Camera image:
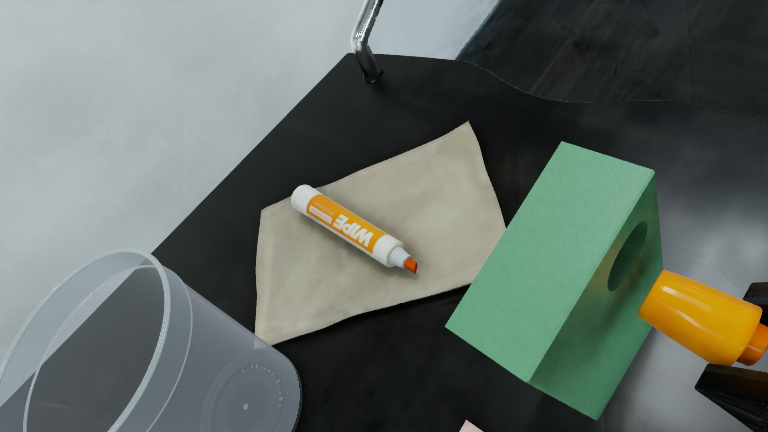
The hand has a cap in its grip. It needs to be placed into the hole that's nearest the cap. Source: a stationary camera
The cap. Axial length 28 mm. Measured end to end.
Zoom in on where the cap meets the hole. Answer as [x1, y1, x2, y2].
[518, 170, 768, 420]
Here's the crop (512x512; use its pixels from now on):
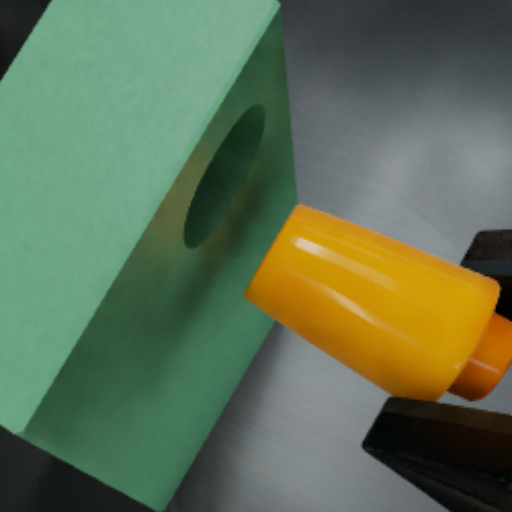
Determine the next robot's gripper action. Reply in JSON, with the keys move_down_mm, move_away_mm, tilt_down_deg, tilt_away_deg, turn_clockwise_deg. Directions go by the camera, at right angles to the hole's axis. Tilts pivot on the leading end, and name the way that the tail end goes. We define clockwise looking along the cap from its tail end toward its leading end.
{"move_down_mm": -6.3, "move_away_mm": -11.9, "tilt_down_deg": -3, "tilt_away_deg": -8, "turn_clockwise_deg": 0}
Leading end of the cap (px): [269, 249]
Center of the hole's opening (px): [225, 177]
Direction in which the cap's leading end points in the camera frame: [-0.74, -0.44, 0.50]
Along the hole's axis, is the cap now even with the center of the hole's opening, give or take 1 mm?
No
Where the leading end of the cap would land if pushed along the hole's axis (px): [221, 227]
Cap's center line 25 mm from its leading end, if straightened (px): [481, 349]
